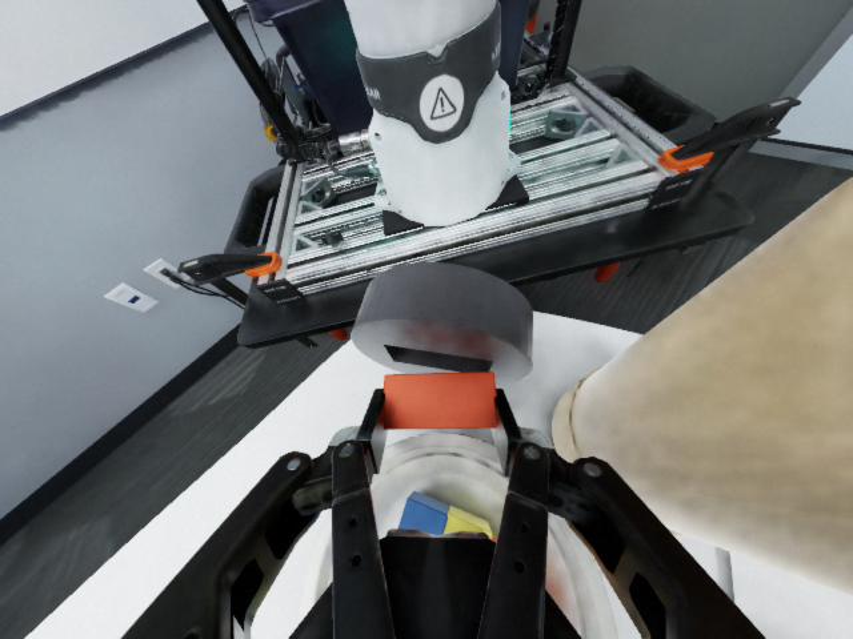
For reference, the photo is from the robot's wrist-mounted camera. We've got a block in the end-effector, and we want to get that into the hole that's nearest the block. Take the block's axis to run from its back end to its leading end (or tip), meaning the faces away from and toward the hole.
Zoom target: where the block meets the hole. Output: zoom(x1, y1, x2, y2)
zoom(320, 240, 570, 490)
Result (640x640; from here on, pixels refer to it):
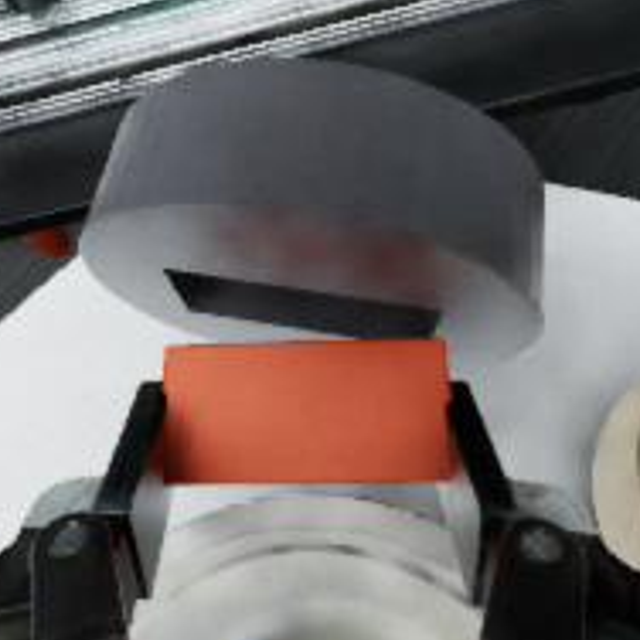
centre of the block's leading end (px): (304, 347)
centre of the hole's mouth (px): (300, 311)
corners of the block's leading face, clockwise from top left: (163, 344), (445, 336), (426, 350), (188, 356)
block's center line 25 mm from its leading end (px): (308, 465)
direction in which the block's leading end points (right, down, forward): [-0.02, -0.94, 0.33]
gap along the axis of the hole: 9 mm
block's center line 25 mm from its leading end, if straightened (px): (284, 462)
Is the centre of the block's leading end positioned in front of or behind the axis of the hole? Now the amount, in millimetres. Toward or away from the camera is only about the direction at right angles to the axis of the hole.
Hard to tell from this view: somewhere between 9 mm in front and 2 mm behind. A closer look or another angle would help.
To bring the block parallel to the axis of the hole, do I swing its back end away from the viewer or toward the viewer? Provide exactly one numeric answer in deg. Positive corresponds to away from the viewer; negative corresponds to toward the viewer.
-8
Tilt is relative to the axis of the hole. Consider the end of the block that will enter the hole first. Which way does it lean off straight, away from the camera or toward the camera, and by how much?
Toward the camera, 8°
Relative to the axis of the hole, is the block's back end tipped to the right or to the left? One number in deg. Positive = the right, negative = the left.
12
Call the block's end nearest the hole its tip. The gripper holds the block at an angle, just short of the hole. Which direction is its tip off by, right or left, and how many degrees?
Left, 12 degrees
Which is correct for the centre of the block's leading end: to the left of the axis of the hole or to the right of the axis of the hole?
right
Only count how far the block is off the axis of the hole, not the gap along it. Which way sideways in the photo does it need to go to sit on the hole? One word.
left
